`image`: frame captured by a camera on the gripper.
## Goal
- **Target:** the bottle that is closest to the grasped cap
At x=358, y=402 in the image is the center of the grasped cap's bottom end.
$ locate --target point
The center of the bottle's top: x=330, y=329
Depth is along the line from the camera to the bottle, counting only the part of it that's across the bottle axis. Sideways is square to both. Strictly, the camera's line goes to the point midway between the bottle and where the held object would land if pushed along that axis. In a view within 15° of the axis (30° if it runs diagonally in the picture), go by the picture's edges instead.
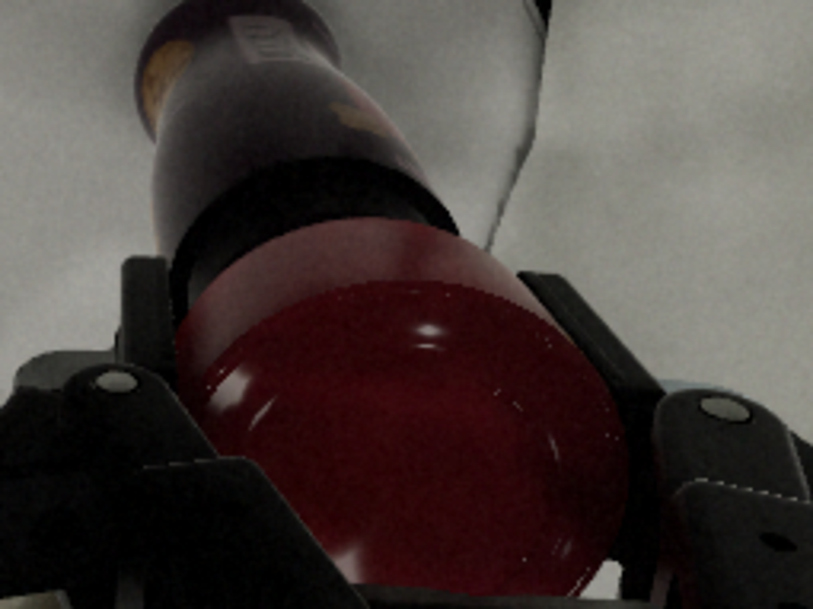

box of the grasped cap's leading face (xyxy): [161, 216, 562, 570]
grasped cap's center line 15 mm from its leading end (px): x=381, y=464
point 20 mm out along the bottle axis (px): x=360, y=409
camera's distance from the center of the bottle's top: 18.9 cm
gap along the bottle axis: 32.9 mm
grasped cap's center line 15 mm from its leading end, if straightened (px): x=388, y=482
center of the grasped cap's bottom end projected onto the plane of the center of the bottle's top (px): x=307, y=268
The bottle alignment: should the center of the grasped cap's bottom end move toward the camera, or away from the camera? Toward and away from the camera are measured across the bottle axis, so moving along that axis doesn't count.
away
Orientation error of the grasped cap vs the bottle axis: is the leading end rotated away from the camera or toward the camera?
away
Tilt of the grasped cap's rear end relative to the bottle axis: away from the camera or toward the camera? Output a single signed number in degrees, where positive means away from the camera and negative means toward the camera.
-10
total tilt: 10°
